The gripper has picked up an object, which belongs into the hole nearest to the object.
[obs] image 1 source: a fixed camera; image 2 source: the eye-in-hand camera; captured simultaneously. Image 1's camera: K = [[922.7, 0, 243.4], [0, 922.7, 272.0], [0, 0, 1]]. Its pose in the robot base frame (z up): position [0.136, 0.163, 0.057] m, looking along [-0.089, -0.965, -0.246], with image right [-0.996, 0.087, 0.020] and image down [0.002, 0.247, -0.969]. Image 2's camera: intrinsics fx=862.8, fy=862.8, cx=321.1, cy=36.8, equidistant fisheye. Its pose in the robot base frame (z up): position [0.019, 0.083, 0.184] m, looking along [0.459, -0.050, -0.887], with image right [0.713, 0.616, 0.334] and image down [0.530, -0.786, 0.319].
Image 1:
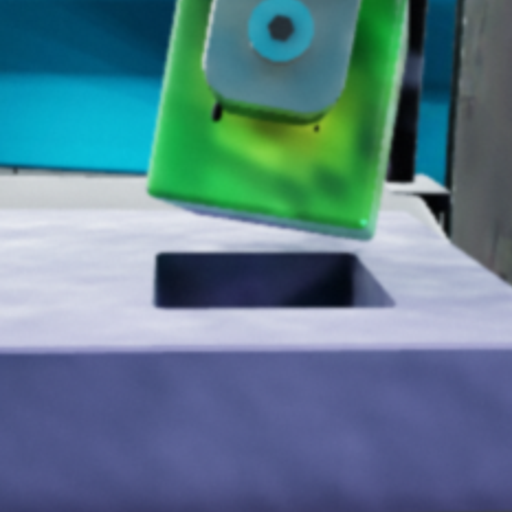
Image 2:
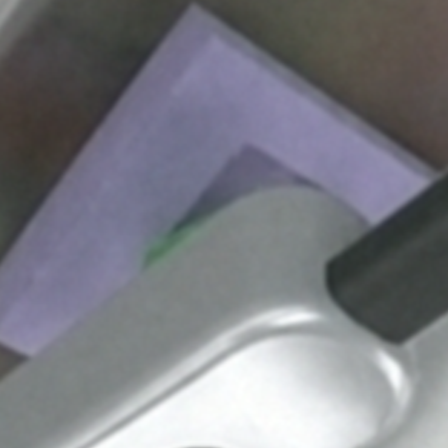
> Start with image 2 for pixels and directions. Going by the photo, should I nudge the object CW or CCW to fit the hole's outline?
Nudge it 16° CCW.

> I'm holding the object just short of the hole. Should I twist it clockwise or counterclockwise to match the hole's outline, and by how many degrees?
Counterclockwise, 16 degrees.

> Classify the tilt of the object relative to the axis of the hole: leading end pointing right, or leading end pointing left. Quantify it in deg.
right, 16°

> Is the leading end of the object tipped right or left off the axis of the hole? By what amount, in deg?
right, 16°

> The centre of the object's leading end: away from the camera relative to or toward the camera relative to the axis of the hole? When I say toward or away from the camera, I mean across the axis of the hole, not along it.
away

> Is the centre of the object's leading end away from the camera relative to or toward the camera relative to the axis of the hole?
away

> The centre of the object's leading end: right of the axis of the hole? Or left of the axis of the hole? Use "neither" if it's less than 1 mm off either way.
left
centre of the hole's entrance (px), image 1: (265, 277)
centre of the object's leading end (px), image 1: (267, 221)
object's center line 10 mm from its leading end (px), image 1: (278, 158)
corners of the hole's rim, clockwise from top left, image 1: (154, 252), (352, 252), (402, 308), (152, 309)
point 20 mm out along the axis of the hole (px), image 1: (268, 143)
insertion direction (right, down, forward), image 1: [-0.02, 0.97, 0.25]
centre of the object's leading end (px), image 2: (242, 266)
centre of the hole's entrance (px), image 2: (255, 229)
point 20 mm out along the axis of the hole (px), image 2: (281, 278)
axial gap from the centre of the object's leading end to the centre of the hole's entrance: 7.2 mm
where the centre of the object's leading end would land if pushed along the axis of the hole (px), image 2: (234, 249)
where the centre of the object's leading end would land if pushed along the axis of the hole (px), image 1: (266, 266)
